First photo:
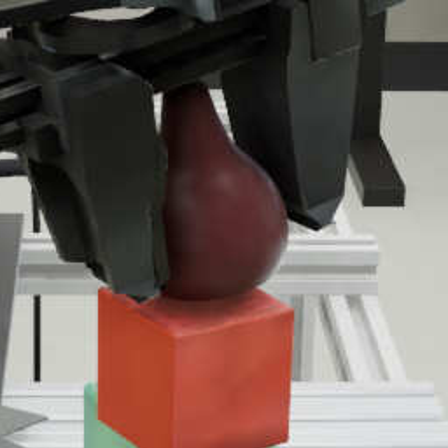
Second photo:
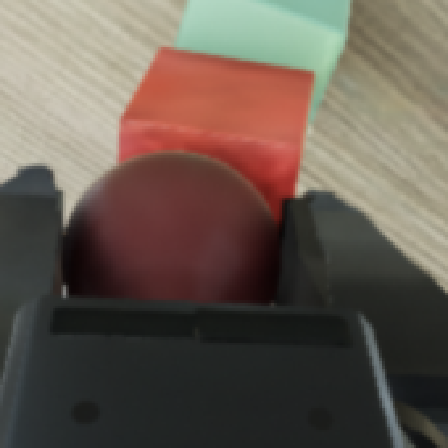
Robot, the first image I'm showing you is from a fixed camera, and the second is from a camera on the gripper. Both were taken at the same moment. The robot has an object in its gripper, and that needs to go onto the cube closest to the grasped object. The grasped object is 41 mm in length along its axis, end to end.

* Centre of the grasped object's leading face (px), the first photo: (211, 270)
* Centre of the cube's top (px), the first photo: (196, 297)
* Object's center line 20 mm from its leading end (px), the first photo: (198, 179)
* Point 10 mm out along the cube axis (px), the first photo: (197, 250)
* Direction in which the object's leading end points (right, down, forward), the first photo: [0.13, 0.88, 0.46]
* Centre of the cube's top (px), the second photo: (202, 212)
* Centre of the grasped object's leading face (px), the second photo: (173, 226)
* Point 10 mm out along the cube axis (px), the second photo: (191, 246)
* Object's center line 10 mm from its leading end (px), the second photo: (172, 264)
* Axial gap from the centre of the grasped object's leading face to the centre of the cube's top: 5.2 mm
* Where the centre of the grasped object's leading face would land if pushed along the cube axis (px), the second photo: (180, 208)
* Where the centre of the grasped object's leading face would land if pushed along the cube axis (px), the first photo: (211, 294)
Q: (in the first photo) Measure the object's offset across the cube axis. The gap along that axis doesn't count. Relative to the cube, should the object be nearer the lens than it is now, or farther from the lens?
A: Nearer
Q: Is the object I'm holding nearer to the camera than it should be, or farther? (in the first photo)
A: It's farther than it should be.
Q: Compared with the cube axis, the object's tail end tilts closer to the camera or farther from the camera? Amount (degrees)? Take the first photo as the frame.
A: 5.6° closer
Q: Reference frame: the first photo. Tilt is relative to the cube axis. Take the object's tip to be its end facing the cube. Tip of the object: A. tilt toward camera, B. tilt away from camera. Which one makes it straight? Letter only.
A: A
